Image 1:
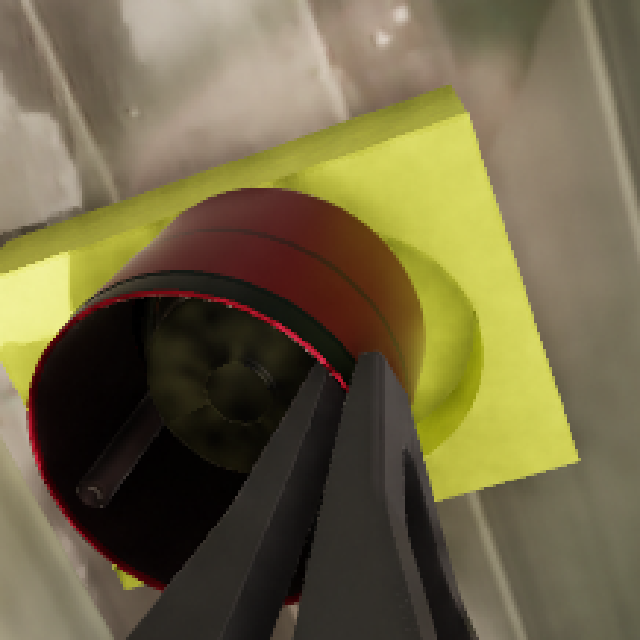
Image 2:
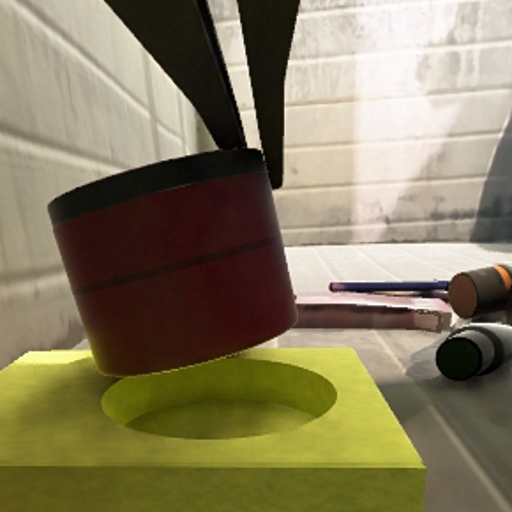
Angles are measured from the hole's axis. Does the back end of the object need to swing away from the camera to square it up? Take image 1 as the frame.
No
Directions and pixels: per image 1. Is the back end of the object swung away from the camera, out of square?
Yes
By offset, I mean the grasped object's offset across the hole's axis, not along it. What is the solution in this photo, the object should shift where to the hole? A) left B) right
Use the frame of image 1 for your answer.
B
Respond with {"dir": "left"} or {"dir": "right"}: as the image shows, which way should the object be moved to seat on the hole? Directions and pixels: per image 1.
{"dir": "right"}
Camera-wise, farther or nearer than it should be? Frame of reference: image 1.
Nearer
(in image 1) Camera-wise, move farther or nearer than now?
Farther
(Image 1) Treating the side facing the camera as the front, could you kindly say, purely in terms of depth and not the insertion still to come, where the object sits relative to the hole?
In front of it
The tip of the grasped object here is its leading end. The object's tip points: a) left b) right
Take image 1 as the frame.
b
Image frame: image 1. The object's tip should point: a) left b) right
a
